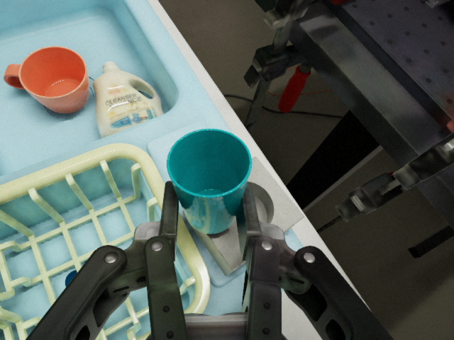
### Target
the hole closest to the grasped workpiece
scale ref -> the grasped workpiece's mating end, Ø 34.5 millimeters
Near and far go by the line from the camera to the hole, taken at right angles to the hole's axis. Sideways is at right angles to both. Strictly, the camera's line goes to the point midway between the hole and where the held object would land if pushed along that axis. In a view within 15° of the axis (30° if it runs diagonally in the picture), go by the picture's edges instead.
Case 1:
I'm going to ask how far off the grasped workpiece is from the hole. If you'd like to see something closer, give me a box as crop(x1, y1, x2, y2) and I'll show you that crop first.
crop(130, 100, 340, 310)
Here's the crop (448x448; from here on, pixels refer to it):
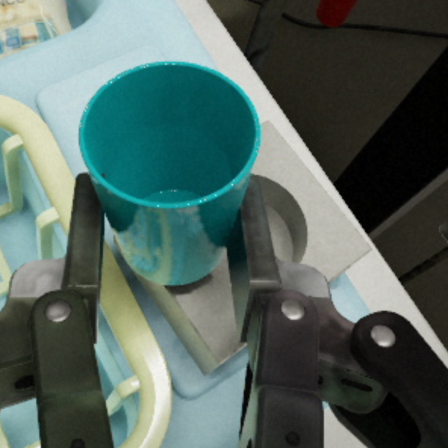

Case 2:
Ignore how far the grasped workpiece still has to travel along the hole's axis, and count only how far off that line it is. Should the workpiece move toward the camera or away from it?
away

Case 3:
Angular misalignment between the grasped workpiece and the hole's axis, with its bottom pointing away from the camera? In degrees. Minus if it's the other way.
-6.6

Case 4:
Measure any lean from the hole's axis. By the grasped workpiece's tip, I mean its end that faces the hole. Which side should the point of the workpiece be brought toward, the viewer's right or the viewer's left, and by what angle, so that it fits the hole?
The viewer's left, 9.6°

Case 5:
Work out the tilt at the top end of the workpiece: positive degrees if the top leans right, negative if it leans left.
-9.6°

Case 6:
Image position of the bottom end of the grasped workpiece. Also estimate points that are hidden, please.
(173, 236)

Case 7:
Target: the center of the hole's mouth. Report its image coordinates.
(248, 229)

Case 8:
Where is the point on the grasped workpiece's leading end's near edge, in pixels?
(150, 282)

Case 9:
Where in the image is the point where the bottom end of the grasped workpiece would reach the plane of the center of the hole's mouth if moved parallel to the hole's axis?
(172, 241)

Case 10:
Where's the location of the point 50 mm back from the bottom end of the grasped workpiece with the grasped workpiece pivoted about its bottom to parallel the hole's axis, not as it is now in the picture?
(193, 170)
